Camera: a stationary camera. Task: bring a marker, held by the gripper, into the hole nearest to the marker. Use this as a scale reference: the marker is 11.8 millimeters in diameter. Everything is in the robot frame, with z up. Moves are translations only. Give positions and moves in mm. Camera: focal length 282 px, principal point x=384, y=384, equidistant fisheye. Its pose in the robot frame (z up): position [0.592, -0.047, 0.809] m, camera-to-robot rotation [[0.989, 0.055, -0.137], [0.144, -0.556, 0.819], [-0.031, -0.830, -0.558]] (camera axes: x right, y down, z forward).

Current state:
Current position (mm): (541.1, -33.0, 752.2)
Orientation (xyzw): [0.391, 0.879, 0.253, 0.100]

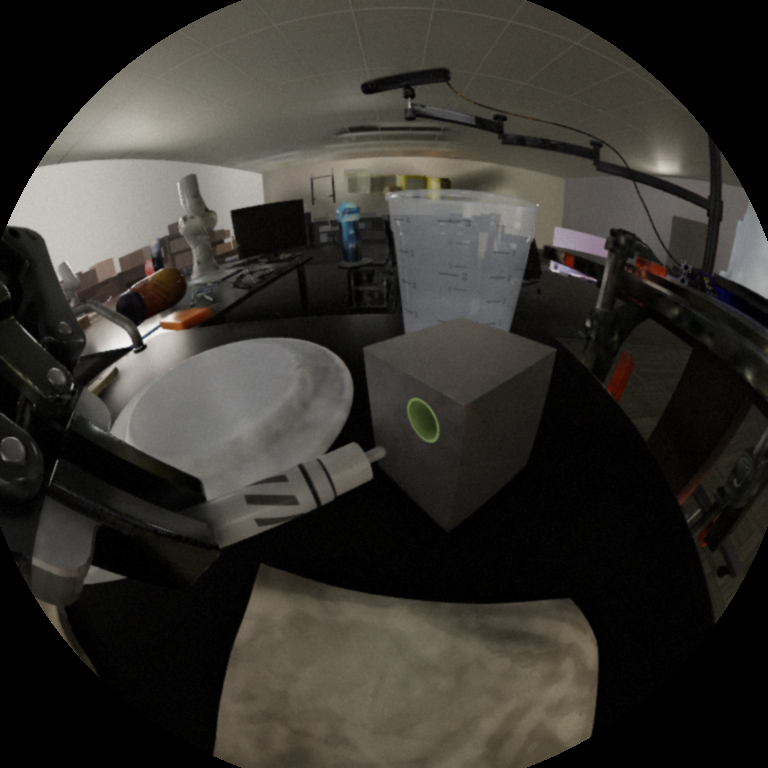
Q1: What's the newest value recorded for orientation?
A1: [0.391, 0.879, 0.253, 0.100]

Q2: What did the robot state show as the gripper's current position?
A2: (541.1, -33.0, 752.2)

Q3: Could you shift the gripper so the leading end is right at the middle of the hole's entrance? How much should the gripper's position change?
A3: (9.7, 10.0, 2.8)
